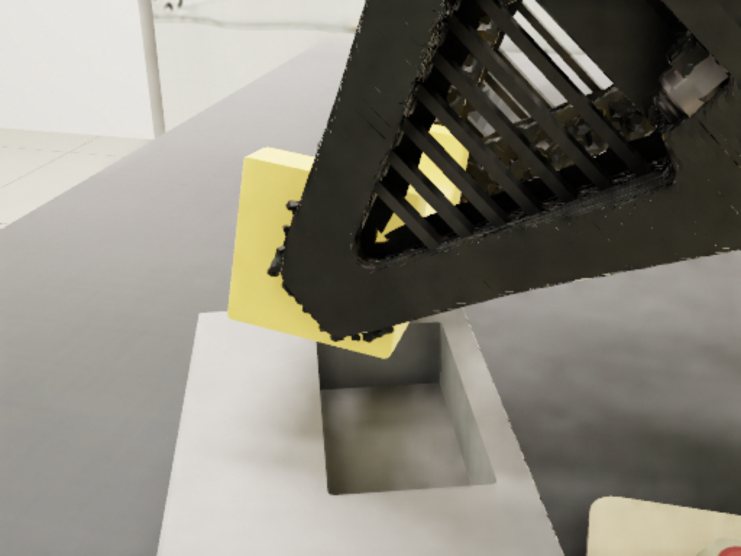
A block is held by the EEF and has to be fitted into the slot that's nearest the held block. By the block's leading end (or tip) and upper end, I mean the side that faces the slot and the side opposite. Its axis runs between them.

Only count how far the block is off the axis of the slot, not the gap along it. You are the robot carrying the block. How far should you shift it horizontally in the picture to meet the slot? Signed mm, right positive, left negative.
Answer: +7.8 mm
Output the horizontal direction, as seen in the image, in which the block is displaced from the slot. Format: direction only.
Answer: left
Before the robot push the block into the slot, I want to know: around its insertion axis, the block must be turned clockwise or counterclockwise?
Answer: Counterclockwise
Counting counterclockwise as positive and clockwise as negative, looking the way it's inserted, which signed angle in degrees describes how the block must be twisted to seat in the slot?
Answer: 20°
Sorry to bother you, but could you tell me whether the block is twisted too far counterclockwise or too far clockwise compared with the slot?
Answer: Clockwise
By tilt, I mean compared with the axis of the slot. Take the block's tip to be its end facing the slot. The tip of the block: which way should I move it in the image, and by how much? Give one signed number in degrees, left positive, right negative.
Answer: -10°
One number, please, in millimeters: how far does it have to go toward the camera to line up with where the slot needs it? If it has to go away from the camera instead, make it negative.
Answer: +4.6 mm
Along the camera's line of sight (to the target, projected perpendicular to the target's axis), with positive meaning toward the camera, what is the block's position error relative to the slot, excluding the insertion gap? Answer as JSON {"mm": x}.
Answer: {"mm": -4.6}
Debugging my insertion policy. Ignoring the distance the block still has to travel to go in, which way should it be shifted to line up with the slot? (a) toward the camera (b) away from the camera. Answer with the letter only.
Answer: a
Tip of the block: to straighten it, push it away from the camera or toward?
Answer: Away
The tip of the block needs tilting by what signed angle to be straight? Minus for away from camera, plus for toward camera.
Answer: -4°
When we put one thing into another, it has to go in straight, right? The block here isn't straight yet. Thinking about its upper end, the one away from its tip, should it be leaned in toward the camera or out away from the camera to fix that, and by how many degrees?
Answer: In toward the camera, 4 degrees.
